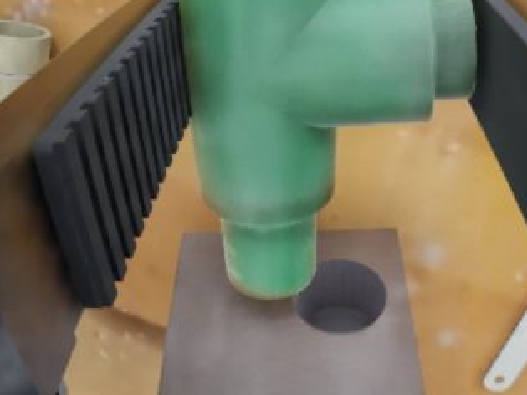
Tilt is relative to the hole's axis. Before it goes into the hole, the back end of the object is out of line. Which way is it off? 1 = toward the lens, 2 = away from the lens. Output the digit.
2
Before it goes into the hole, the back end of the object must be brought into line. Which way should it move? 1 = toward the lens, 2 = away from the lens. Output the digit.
1
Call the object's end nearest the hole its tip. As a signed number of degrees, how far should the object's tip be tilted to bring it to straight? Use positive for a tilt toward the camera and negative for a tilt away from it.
-4°
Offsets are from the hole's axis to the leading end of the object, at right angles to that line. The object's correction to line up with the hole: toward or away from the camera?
Away
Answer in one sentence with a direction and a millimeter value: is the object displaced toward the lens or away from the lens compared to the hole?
It is displaced 4.3 mm toward the lens.
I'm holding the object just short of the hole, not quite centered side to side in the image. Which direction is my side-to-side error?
Leftward.
